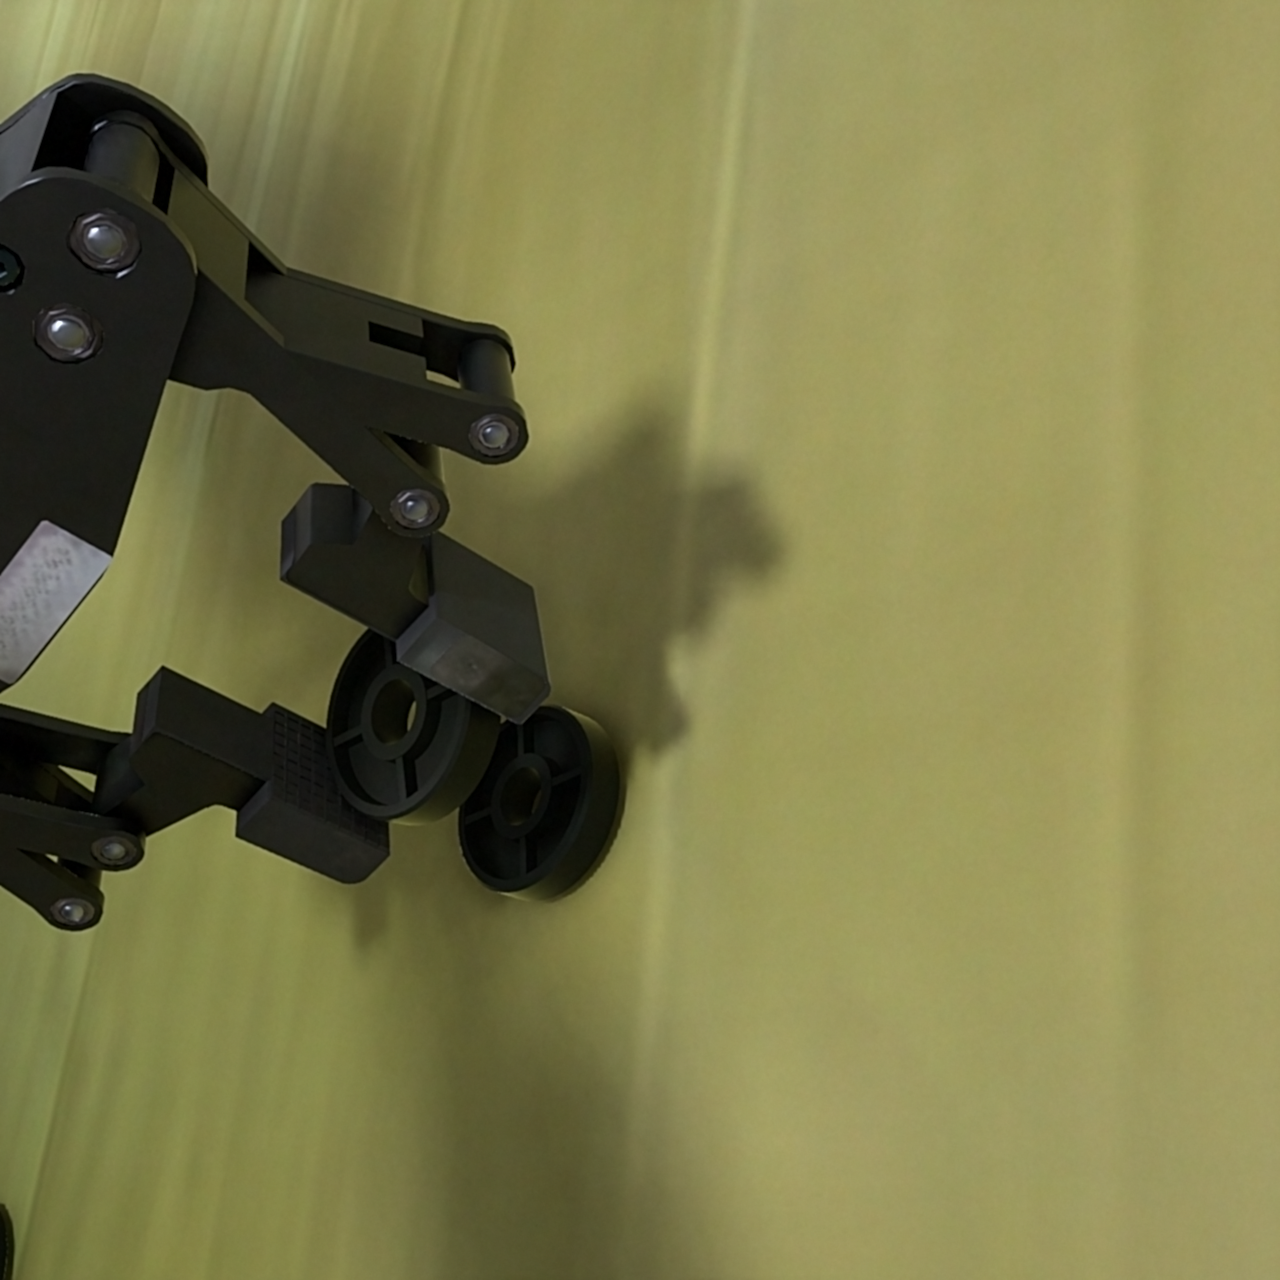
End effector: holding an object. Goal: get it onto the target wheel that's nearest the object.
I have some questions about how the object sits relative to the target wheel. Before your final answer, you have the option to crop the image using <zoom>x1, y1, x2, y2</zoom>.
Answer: <zoom>210, 520, 760, 1070</zoom>
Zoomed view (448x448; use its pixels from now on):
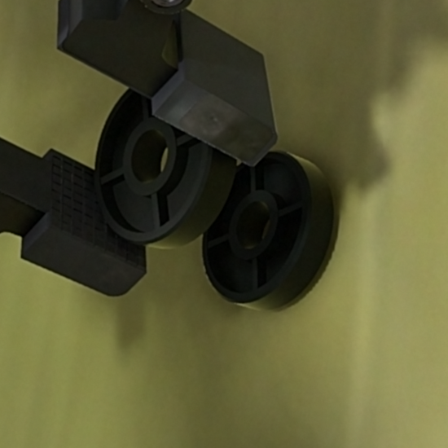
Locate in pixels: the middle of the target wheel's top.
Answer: [252, 224]
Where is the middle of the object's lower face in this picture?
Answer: [179, 162]
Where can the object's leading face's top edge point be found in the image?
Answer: [202, 79]
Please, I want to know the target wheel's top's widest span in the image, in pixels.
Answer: 161
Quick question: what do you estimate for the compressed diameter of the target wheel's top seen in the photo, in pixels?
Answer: 101
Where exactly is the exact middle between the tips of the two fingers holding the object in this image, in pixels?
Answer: [184, 175]
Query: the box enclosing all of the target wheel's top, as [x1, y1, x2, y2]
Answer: [199, 148, 309, 303]
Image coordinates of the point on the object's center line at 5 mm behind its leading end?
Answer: [154, 157]
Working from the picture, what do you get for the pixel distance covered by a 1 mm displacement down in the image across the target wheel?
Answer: 6.0
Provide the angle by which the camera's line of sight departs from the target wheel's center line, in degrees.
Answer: 51
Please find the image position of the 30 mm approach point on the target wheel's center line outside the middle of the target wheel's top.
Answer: [110, 174]
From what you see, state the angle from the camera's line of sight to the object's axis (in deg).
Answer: 49
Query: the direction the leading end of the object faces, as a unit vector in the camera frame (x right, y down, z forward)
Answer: [0.65, 0.20, 0.73]
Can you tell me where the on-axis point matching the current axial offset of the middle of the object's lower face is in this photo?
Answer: [150, 188]
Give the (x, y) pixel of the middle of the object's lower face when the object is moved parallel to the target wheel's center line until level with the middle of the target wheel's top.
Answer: [281, 201]
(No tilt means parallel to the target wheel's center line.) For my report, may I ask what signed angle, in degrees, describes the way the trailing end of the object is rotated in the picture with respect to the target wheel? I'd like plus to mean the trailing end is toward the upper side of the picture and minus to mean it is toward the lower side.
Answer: -6°
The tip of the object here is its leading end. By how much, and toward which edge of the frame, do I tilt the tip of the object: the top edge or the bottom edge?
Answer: 6° toward the bottom edge
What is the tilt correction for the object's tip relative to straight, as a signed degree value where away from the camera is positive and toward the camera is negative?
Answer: -6°
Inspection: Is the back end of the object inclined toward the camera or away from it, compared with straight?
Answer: The back end is inclined 6° toward the camera.
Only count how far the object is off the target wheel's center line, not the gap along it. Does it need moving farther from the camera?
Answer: Yes.
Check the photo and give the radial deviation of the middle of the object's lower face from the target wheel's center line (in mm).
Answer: 7
